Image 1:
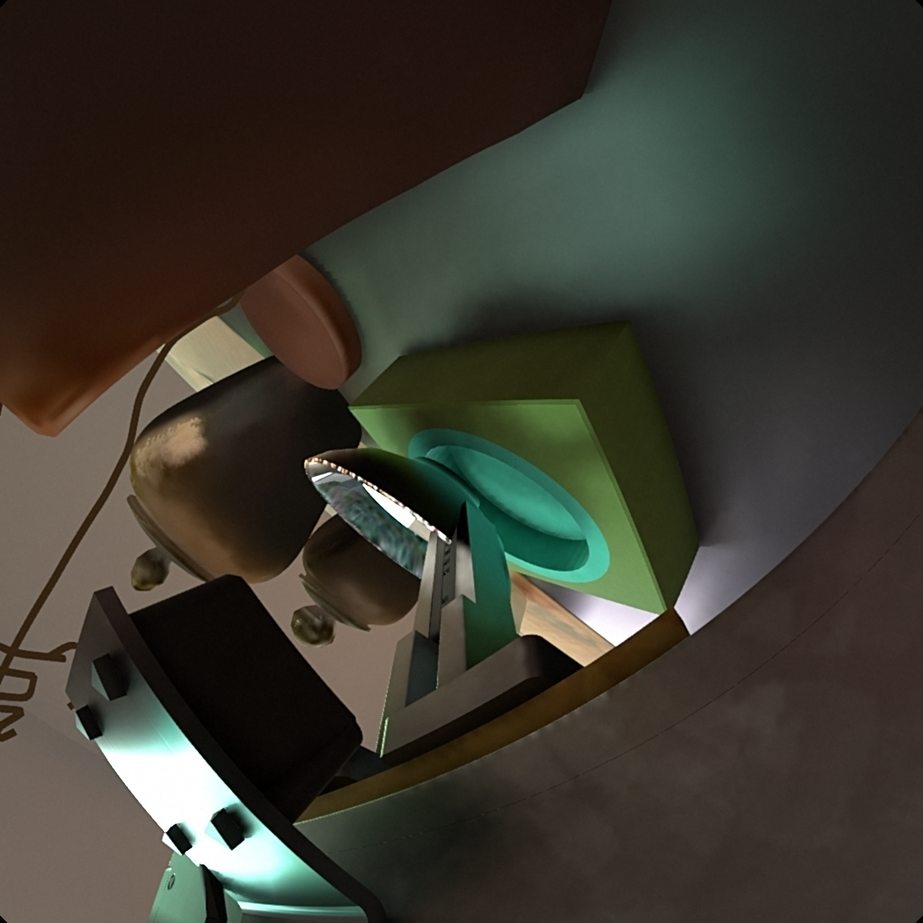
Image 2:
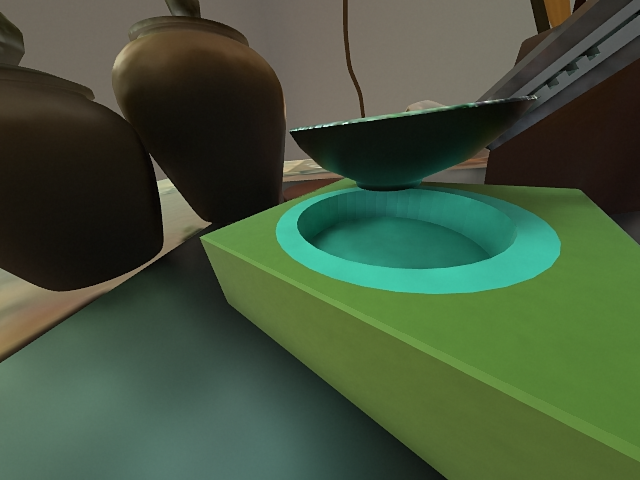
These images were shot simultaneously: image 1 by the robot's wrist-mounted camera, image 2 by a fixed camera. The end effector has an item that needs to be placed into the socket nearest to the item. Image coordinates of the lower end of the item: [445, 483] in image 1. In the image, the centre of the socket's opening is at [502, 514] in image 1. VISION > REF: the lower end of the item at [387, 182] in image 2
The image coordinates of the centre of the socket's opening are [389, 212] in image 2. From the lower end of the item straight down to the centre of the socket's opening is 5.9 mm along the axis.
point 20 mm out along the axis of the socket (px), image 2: [393, 157]
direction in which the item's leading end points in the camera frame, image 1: [0.54, -0.74, 0.40]
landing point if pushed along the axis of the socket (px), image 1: [454, 471]
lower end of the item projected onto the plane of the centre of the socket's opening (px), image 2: [386, 194]
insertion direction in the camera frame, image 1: [0.56, -0.72, 0.42]
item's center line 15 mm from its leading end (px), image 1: [421, 516]
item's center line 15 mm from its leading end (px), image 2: [389, 148]

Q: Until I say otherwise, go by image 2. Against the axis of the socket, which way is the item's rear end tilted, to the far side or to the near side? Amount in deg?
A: 2 degrees to the near side

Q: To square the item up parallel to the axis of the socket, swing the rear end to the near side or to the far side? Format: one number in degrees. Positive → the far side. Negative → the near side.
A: 2
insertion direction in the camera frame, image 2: [0.09, 0.88, 0.47]

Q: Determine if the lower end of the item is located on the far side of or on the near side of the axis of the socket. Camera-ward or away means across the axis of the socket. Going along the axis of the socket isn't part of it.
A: far side

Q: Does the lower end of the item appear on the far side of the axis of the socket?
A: yes
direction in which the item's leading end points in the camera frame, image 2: [0.12, 0.86, 0.50]

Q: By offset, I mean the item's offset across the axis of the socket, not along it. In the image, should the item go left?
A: No

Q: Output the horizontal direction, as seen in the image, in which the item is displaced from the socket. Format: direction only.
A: left
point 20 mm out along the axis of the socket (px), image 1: [472, 556]

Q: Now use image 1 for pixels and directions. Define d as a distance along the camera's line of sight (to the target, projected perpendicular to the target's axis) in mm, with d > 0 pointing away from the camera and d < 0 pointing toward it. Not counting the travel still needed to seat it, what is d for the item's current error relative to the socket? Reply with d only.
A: -6.2

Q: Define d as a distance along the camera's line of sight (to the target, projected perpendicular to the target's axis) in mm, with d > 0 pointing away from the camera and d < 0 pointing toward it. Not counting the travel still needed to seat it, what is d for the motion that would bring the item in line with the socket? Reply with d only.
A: 6.2

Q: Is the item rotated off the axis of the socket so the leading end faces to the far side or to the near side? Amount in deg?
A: 1 degree to the near side

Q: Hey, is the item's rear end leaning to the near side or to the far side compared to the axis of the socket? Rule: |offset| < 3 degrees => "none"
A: none
